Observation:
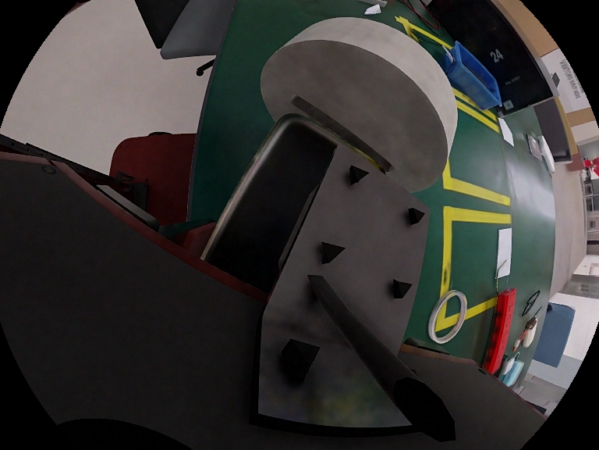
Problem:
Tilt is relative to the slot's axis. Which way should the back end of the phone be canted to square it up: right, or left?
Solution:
It should be canted left.

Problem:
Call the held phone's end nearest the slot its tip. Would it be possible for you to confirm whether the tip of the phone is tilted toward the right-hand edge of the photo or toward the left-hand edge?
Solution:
It is tilted toward the left-hand edge.

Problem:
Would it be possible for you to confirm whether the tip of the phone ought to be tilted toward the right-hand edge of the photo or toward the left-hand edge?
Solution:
It ought to be tilted toward the right-hand edge.

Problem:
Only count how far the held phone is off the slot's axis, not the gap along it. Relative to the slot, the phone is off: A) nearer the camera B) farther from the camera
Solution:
B
